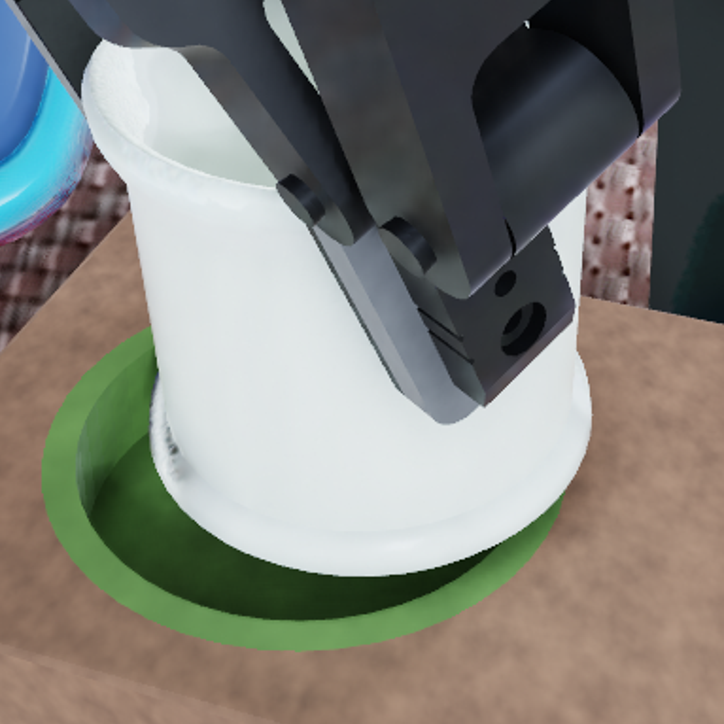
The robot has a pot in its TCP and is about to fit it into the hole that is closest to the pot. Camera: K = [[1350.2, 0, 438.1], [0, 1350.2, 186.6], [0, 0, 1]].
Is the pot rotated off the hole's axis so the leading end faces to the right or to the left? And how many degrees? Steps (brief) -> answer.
Leading end at (371, 411)
10 mm back along its center line: (369, 361)
If it were straight, that would be at (372, 359)
The difference has a component of 3.5 px to the left
At about 6.89 px/mm, that's 3.5 / 6.89 = 0.5 mm
Its tail end leans asin(0.5 / 10) = 3° that way, so its leading end points to the right
=> Right, 3°
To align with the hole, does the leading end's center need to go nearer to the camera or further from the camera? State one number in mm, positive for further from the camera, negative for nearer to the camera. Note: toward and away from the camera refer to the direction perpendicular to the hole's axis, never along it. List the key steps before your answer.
Leading end at (371, 411), hole at (309, 440)
Gap along the axis ≈ 2.7 mm
Pushed straight in, it lands at (371, 425)
Its miss has a component of 14.4 px further from the camera
Scale that way ≈ 4.58 px/mm
Offset = 14.4 / 4.58 = 3.1 mm
=> -3.1
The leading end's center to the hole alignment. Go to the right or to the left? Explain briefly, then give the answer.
Leading end at (371, 411), hole at (309, 440)
Gap along the axis ≈ 2.7 mm
Pushed straight in, it lands at (371, 425)
Its miss has a component of 62.1 px to the right
Scale that way ≈ 6.72 px/mm
Offset = 62.1 / 6.72 = 9.2 mm
=> Left
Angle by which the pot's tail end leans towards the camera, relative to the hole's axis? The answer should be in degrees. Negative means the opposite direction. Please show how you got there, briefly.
If it were straight, the pot would be seen about 49° from end-on
It's seen about 47° from end-on
Its tail end leans 49 - 47 = 2° nearer to the camera, so its leading end points further from the camera
=> 2
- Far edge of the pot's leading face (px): (368, 278)
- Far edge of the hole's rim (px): (313, 303)
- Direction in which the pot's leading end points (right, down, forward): [0.01, 0.83, 0.56]
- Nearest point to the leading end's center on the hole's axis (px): (308, 426)
